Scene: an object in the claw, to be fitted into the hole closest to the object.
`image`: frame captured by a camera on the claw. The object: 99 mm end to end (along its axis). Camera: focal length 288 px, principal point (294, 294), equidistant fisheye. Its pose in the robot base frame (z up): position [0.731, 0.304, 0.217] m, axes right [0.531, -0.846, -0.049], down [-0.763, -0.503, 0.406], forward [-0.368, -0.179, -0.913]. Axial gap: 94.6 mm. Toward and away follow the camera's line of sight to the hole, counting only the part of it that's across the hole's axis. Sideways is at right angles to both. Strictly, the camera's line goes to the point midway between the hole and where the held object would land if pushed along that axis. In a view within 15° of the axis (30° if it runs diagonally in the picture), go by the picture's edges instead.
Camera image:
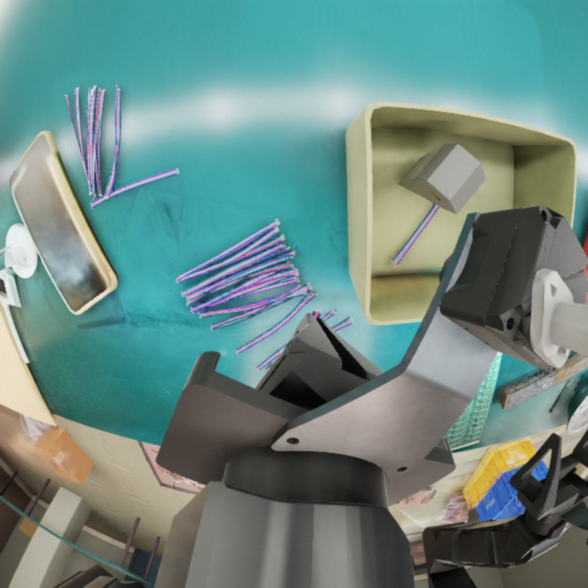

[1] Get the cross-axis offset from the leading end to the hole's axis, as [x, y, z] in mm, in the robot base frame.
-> [-0.6, -6.6, 1.5]
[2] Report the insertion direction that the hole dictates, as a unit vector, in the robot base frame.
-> [1.00, -0.09, 0.00]
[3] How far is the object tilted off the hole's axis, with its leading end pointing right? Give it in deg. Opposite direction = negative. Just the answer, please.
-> -10
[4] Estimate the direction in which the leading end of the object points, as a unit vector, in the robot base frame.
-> [0.98, 0.03, -0.18]
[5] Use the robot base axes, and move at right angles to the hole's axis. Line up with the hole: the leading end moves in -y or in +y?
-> -y
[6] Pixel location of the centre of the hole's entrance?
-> (436, 195)
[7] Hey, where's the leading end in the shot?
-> (319, 309)
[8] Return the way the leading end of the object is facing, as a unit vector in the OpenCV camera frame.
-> [0.50, -0.84, -0.21]
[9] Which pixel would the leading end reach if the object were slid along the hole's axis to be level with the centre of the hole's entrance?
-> (427, 187)
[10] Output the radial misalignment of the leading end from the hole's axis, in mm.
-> 6.8
